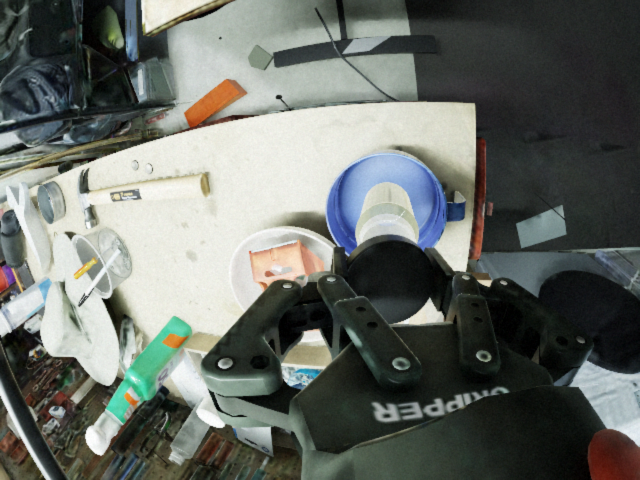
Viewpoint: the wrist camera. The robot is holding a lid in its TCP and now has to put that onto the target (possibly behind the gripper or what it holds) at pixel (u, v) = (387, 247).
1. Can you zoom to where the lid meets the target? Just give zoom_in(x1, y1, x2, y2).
zoom_in(310, 180, 450, 320)
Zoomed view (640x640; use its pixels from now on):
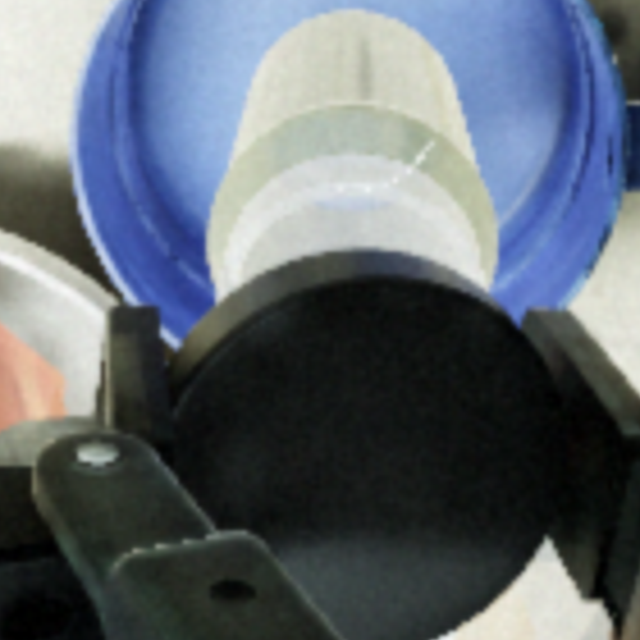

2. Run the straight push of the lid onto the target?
Not yet. Swing the lid's rear end 10.8° to the left and 5.7° away from the viewer, pivoting on its leading end. Then guide it straight on.
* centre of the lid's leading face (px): (349, 443)
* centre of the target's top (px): (352, 309)
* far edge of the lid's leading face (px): (346, 615)
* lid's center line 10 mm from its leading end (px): (364, 480)
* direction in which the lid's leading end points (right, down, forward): [0.04, -0.31, 0.95]
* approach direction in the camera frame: [0.22, -0.40, 0.89]
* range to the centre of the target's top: 19.3 cm
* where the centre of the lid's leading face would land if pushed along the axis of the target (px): (352, 312)
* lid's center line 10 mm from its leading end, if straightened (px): (347, 488)
